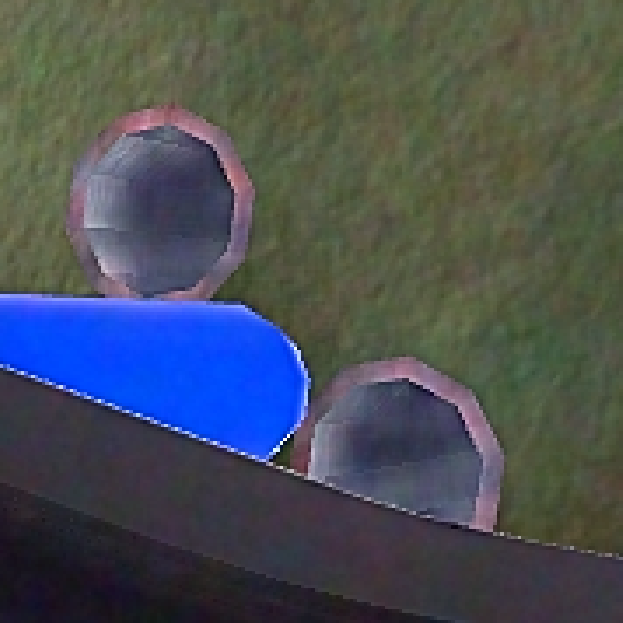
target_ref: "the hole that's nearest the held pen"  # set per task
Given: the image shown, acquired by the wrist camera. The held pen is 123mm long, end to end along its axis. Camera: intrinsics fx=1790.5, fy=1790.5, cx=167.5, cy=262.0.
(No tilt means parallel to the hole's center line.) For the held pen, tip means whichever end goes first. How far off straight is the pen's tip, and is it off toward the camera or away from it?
15°, toward the camera

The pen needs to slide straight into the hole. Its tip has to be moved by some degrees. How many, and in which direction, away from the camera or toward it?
15 degrees, away from the camera.

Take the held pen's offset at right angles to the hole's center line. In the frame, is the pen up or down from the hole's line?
It's up from the line in the frame.

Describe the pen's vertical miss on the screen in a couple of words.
Too far up

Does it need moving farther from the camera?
No.

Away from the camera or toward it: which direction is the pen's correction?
Toward the camera.

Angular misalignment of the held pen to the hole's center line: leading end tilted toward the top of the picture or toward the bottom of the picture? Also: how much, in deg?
3 deg down

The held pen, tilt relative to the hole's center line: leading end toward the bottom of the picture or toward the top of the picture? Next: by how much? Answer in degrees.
3 deg down
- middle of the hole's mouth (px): [393, 470]
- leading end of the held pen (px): [263, 388]
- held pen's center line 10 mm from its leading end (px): [115, 390]
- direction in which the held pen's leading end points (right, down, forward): [0.67, 0.04, 0.74]
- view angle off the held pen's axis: 39 deg
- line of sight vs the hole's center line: 21 deg
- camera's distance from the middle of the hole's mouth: 9.2 cm
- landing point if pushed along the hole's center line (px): [335, 383]
